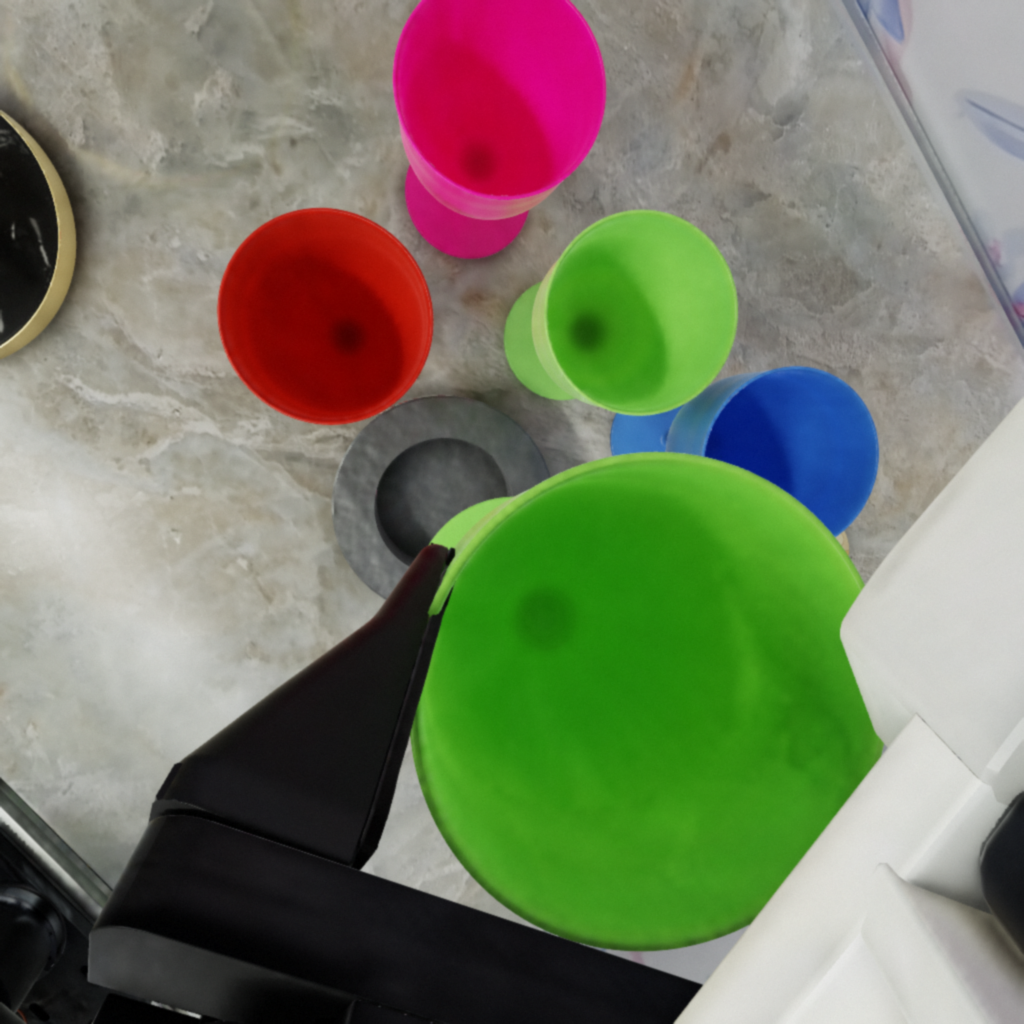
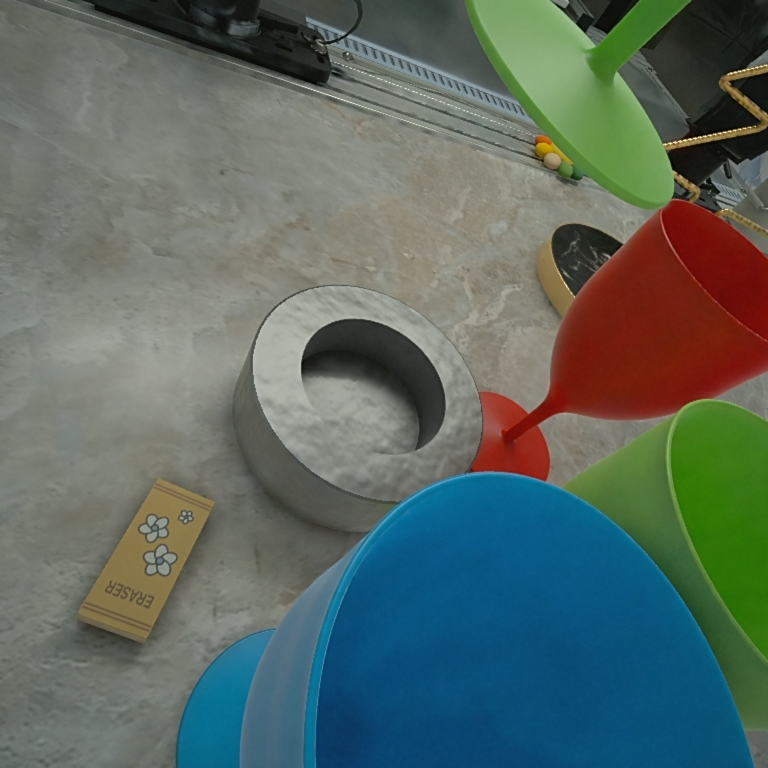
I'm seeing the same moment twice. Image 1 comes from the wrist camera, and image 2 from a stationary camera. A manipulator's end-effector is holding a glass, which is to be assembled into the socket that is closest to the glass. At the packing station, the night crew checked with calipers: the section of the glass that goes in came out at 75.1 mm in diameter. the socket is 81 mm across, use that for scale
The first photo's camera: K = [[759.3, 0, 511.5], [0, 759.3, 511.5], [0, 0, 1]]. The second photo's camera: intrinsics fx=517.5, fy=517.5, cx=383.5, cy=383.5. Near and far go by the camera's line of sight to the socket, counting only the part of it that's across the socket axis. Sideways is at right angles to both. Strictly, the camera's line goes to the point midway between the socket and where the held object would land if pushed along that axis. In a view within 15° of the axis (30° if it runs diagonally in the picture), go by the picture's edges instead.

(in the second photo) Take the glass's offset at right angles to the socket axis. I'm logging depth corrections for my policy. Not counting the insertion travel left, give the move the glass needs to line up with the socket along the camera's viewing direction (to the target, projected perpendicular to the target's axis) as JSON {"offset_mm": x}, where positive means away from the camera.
{"offset_mm": 19.3}
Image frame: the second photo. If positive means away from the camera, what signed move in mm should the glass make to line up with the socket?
+19.3 mm
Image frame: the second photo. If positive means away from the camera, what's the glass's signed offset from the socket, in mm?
-19.3 mm
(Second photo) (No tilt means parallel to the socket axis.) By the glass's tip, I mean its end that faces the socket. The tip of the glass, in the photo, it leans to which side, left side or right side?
left
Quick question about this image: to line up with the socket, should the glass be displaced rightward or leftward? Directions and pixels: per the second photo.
It should be displaced rightward.
